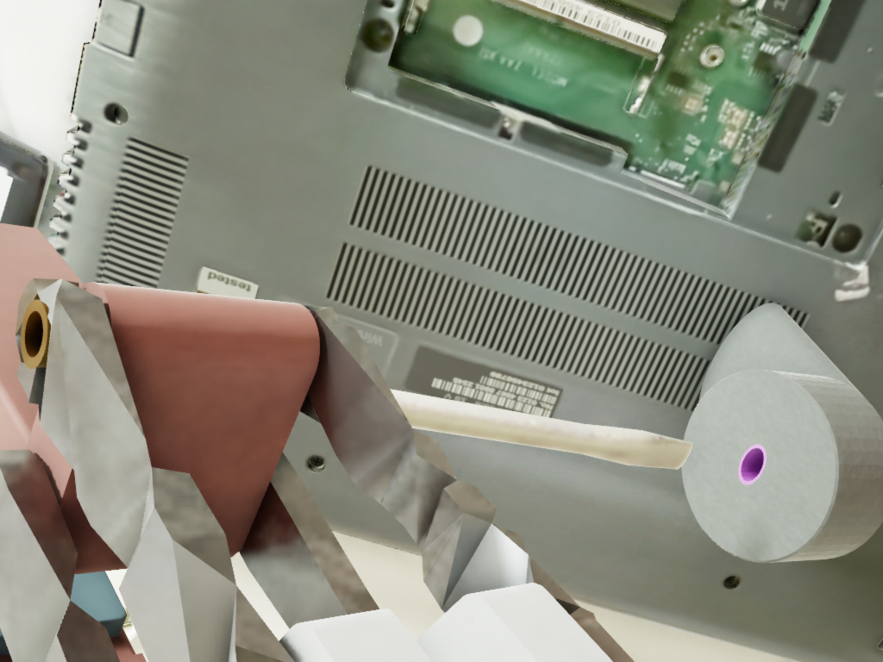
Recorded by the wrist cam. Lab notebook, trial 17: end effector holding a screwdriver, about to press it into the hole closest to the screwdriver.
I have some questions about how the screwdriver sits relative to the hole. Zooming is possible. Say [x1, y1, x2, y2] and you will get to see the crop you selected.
[590, 310, 850, 570]
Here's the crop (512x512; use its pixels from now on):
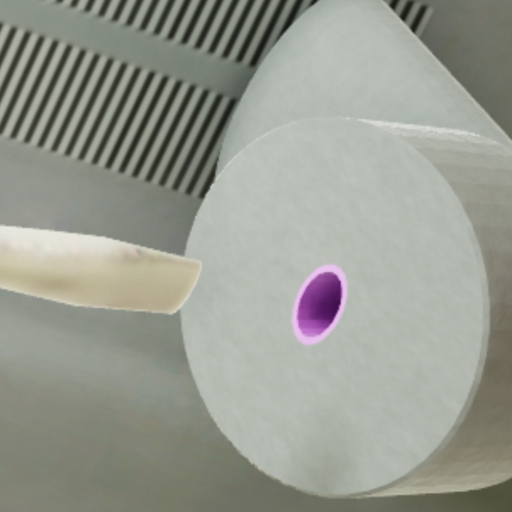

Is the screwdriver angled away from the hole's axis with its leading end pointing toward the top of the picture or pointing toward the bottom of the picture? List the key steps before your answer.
Leading end at (186,287)
20 mm back along its center line: (66,269)
If it were straight, that would be at (64,283)
The difference has a component of 14.6 px toward the top of the picture
At about 8.85 px/mm, that's 14.6 / 8.85 = 1.6 mm
Its tail end leans asin(1.6 / 20) = 5° that way, so its leading end points toward the bottom of the picture
Final answer: Down

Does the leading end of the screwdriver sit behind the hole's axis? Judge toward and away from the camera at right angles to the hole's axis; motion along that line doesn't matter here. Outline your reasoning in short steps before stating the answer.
Leading end at (186,287), hole at (319,304)
Gap along the axis ≈ 27.7 mm
Pushed straight in, it lands at (338,292)
Its miss has a component of 18.9 px toward the viewer
Scale that way ≈ 6.4 px/mm
Offset = 18.9 / 6.4 = 3.0 mm
Final answer: No

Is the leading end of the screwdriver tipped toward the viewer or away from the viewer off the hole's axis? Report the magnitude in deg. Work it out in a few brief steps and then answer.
Leading end at (186,287)
20 mm back along its center line: (66,269)
If it were straight, that would be at (64,283)
The difference has a component of 1.3 px toward the viewer
At about 6.19 px/mm, that's 1.3 / 6.19 = 0.2 mm
Its tail end leans asin(0.2 / 20) = 1° that way, so its leading end points away from the viewer
Final answer: 1° away

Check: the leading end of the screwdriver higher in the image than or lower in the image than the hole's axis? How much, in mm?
1.6 mm higher

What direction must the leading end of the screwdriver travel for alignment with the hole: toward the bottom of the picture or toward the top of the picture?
Down

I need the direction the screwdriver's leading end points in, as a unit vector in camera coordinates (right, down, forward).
[0.82, 0.17, 0.54]
